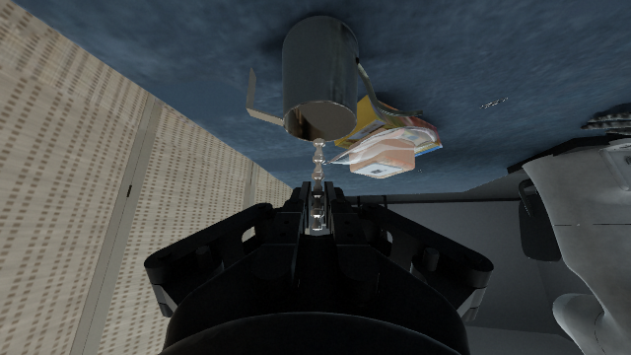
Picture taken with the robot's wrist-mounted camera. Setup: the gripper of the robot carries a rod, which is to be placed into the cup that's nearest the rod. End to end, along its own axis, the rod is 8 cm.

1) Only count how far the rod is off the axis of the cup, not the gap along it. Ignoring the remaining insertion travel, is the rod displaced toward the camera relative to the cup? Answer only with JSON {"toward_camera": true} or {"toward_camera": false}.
{"toward_camera": false}
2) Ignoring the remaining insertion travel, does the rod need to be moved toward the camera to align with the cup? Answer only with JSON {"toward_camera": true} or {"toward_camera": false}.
{"toward_camera": true}
